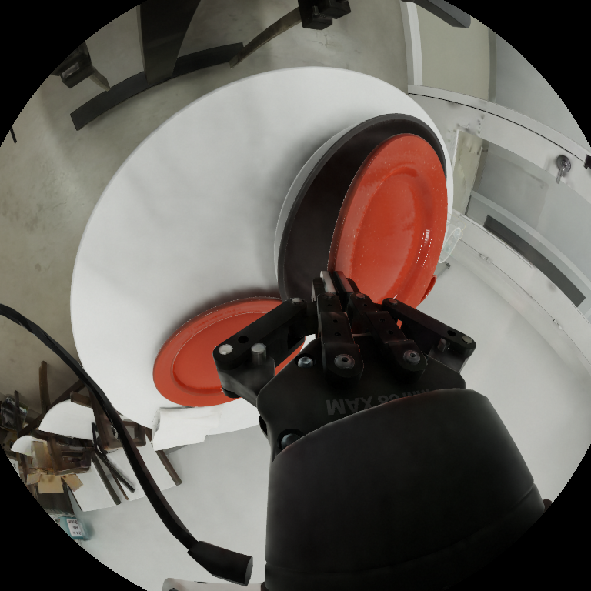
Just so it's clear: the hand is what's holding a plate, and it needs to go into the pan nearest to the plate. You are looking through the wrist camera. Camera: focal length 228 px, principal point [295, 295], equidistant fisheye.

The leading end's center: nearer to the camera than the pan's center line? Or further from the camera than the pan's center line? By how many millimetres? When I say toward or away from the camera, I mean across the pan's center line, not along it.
Can't tell exactly from this view: somewhere between 18.0 mm nearer and 6.0 mm nearer. I'd look again from closer, or from another side.
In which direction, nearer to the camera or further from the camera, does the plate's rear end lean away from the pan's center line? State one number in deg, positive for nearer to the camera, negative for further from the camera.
2
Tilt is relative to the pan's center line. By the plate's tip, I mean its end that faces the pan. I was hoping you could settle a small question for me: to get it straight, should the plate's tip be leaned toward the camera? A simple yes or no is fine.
Yes
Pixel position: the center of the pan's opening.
[386, 238]
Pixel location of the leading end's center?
[392, 245]
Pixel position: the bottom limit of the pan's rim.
[327, 326]
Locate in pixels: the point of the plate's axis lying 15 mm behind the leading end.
[403, 249]
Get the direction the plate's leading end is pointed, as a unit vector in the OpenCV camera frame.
[-0.59, -0.41, 0.70]
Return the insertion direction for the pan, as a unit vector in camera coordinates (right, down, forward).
[-0.53, -0.61, 0.59]
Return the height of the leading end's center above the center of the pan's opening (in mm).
20.3
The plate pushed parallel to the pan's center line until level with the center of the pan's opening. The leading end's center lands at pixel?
[380, 237]
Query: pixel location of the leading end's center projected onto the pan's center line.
[398, 246]
